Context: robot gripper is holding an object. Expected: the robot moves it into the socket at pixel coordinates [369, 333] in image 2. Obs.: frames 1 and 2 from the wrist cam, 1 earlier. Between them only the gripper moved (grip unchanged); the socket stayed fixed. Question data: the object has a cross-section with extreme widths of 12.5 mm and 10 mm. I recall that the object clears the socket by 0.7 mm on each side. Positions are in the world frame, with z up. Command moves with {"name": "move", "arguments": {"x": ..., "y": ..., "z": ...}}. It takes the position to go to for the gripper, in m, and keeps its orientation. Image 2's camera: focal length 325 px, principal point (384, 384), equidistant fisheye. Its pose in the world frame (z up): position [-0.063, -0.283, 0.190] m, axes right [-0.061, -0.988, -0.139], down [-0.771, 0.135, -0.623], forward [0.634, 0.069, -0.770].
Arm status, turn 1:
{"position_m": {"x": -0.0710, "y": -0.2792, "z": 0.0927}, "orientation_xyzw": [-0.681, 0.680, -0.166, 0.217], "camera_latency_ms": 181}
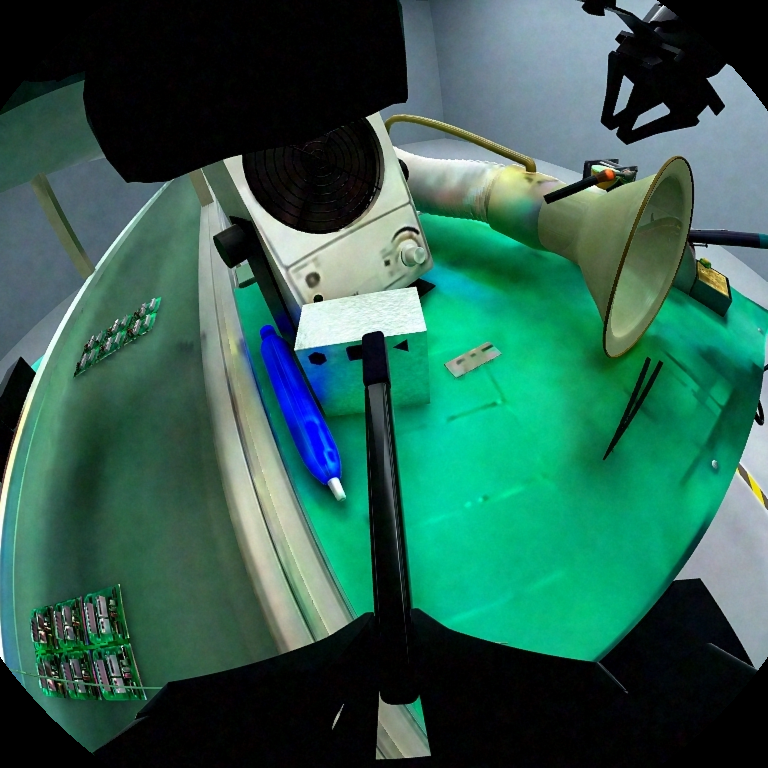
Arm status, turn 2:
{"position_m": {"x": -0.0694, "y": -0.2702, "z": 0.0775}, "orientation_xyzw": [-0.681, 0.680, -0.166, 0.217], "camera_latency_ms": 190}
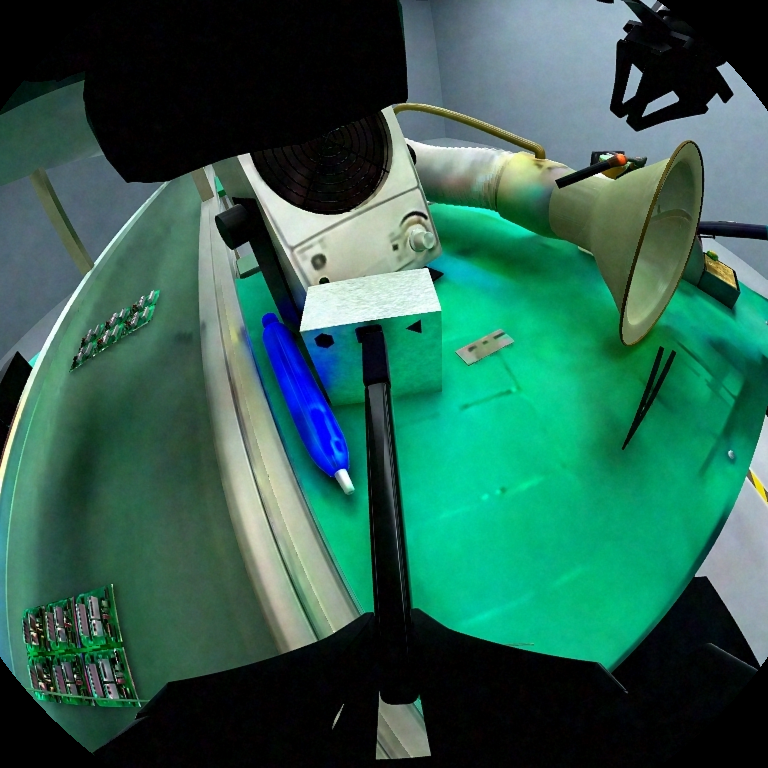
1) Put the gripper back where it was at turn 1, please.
{"name": "move", "arguments": {"x": -0.0710, "y": -0.2792, "z": 0.0927}}
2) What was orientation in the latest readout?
[-0.681, 0.680, -0.166, 0.217]
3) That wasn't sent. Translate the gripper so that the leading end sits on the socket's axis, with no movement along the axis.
{"name": "move", "arguments": {"x": -0.0694, "y": -0.2675, "z": 0.0756}}
